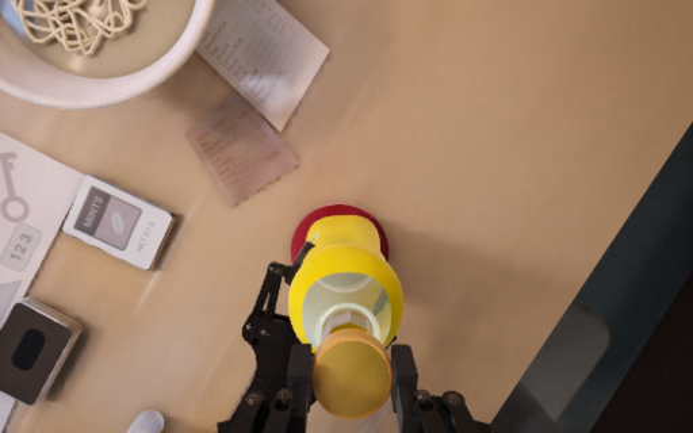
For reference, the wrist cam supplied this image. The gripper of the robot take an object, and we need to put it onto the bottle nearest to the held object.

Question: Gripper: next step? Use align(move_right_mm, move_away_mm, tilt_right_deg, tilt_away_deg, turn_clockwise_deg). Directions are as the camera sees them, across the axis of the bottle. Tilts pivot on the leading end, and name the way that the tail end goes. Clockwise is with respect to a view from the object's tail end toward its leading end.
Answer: align(-0.4, 2.7, -1, 12, 0)
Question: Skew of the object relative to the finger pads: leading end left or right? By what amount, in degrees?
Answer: 0 degrees
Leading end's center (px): x=350, y=367
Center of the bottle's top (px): x=348, y=346
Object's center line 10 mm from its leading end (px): x=351, y=374
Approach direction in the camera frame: [-0.02, -0.13, 0.99]
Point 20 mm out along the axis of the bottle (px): x=349, y=365
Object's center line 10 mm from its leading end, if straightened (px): x=351, y=379
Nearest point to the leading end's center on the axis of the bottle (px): x=350, y=374
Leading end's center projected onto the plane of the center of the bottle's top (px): x=348, y=340
